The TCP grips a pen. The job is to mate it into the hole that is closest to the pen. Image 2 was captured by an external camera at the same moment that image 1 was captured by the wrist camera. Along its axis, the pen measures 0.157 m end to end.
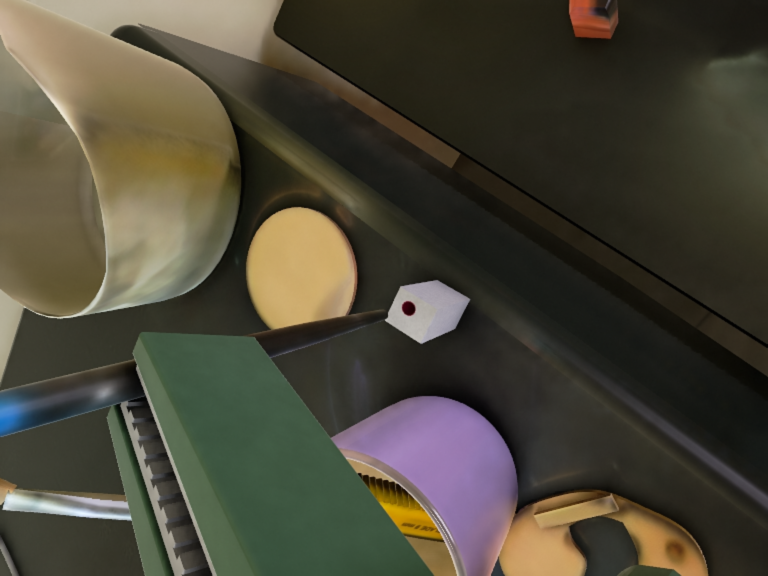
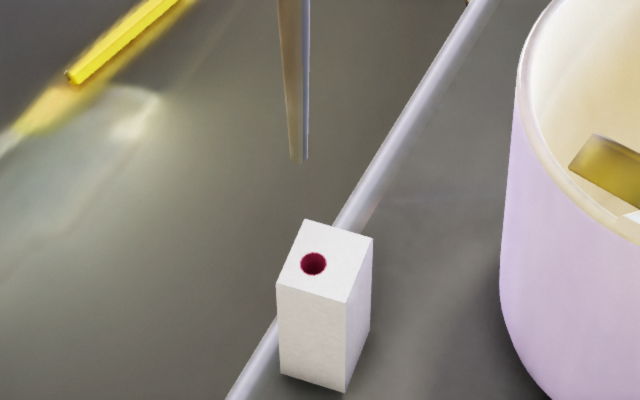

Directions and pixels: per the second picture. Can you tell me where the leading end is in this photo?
(299, 159)

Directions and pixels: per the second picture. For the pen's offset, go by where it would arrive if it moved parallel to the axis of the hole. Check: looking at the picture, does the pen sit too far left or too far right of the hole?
Too far left

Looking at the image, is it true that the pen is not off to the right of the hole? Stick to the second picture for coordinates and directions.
Yes

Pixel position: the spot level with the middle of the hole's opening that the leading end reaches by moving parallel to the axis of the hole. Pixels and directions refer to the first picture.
(421, 304)

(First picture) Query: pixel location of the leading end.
(384, 314)

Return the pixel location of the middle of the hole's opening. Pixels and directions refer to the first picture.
(408, 308)

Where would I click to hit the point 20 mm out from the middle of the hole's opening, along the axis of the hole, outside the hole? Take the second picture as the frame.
(312, 215)

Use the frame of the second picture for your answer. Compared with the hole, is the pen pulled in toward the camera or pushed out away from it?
Pushed out

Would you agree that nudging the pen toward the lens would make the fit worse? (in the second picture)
No

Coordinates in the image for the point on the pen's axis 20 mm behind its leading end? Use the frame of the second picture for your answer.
(296, 102)

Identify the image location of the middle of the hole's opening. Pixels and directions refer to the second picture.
(313, 263)

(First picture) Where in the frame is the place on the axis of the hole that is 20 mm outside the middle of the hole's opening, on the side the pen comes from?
(387, 314)

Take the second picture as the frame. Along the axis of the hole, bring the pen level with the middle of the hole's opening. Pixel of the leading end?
(301, 243)

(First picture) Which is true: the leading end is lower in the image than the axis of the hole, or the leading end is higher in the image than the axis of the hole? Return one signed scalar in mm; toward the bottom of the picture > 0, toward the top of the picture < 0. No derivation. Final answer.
0
